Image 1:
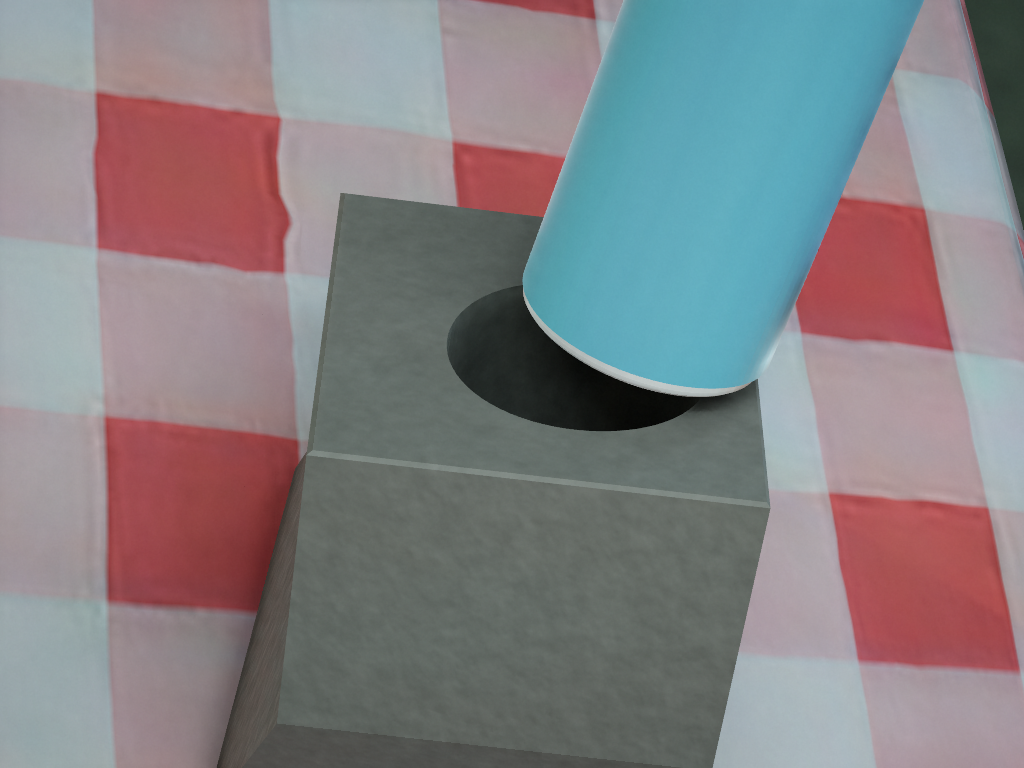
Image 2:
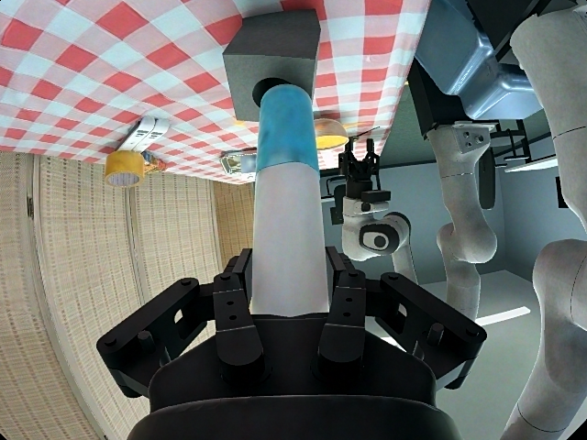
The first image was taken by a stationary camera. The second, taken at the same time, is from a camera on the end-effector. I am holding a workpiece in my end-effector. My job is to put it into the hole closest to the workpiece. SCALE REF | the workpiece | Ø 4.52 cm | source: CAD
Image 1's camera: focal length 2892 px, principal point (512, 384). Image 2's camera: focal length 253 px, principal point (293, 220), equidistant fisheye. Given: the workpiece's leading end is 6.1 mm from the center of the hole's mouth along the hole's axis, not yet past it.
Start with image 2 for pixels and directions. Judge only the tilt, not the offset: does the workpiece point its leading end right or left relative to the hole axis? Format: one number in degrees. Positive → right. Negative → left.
-9
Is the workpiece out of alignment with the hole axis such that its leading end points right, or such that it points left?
Left
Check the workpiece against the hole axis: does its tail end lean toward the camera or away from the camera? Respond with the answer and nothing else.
Toward
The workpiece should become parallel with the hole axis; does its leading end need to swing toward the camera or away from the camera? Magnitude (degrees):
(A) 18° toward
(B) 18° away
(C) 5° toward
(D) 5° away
C
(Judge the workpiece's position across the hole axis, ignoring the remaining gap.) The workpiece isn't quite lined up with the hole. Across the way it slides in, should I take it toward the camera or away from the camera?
away
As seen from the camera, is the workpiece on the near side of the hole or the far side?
near
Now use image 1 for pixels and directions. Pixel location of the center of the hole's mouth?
(576, 355)
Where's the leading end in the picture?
(639, 331)
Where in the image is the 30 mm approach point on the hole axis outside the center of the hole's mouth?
(601, 208)
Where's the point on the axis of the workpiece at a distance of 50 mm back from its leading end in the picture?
(738, 81)
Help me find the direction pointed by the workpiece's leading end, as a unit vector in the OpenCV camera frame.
[-0.30, 0.82, 0.49]
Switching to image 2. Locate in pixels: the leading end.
(286, 102)
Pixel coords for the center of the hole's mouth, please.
(276, 97)
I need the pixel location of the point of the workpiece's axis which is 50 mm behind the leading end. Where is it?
(286, 142)
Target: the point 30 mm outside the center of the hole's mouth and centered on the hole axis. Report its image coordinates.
(269, 119)
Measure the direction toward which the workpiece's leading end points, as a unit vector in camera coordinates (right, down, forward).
[-0.03, -0.91, 0.41]
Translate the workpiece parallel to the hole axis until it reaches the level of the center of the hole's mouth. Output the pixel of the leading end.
(287, 98)
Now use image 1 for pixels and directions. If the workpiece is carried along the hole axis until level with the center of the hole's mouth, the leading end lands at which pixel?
(633, 361)
